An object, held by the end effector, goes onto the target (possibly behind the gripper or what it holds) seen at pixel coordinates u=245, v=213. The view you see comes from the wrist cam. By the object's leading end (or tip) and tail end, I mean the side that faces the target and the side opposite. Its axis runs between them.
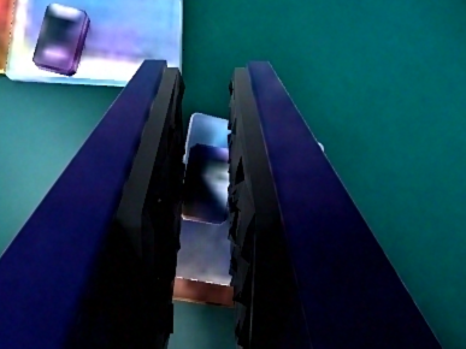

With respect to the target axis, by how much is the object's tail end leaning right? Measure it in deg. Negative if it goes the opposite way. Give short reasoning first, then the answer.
Leading end at (208,185)
10 mm back along its center line: (208,176)
If it were straight, that would be at (210,178)
The difference has a component of 2.7 px left
At about 6.15 px/mm, that's 2.7 / 6.15 = 0.4 mm
Its tail end leans asin(0.4 / 10) = 2° that way, so its leading end points right
Answer: -2

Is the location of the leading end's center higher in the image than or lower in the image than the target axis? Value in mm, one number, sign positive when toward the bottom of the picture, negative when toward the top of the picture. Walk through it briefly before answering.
Leading end at (208,185), target at (245,213)
Gap along the axis ≈ 13.2 mm
Pushed straight on, it lands at (205,192)
Its miss has a component of 20.7 px toward the top of the picture
Scale that way ≈ 4.85 px/mm
Offset = 20.7 / 4.85 = 4.3 mm
Answer: -4.3

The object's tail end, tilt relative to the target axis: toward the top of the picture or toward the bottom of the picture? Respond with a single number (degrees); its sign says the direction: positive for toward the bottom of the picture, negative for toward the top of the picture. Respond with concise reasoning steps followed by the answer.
Leading end at (208,185)
10 mm back along its center line: (208,176)
If it were straight, that would be at (210,178)
The difference has a component of 2.0 px toward the top of the picture
At about 6.09 px/mm, that's 2.0 / 6.09 = 0.3 mm
Its tail end leans asin(0.3 / 10) = 2° that way, so its leading end points toward the bottom of the picture
Answer: -2
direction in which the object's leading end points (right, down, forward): [-0.02, 0.14, 0.99]
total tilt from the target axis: 3 degrees
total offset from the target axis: 9.2 mm
